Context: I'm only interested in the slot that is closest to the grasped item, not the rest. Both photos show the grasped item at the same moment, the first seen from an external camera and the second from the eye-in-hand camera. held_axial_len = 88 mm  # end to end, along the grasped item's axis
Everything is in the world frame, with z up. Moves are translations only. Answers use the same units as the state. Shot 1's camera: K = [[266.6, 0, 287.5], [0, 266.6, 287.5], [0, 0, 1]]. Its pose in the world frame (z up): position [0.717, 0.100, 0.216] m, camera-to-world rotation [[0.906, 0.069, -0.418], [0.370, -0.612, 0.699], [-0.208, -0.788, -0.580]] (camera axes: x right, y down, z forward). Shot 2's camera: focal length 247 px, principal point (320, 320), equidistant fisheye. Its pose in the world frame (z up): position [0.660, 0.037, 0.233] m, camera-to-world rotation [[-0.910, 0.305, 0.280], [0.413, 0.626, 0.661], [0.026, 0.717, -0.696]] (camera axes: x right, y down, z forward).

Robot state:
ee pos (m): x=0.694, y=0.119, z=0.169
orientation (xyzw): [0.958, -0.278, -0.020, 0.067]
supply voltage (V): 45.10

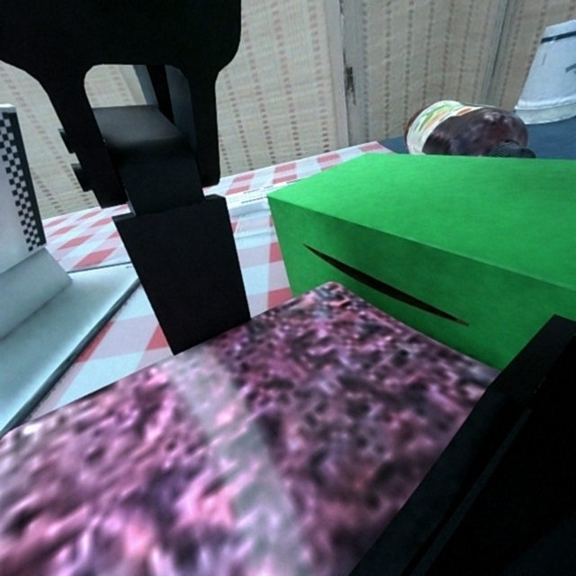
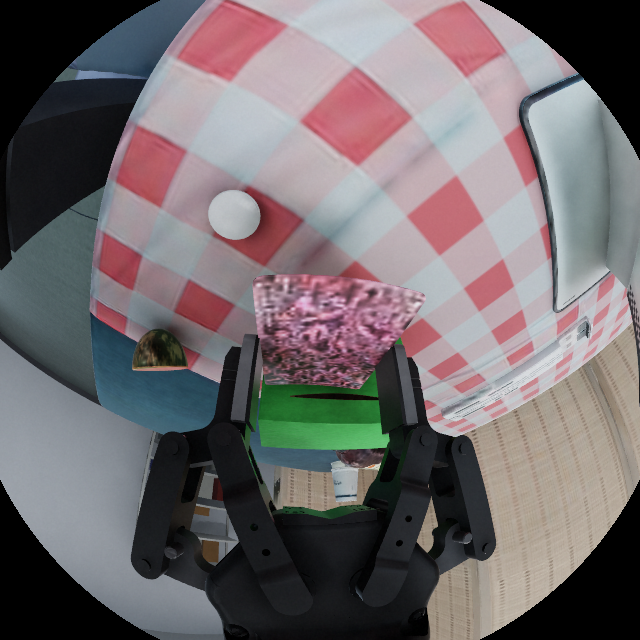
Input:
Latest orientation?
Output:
[0.958, -0.278, -0.020, 0.067]

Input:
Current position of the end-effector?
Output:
x=0.694, y=0.119, z=0.169

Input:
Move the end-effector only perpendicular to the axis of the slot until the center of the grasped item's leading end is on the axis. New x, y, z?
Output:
x=0.679, y=0.129, z=0.174
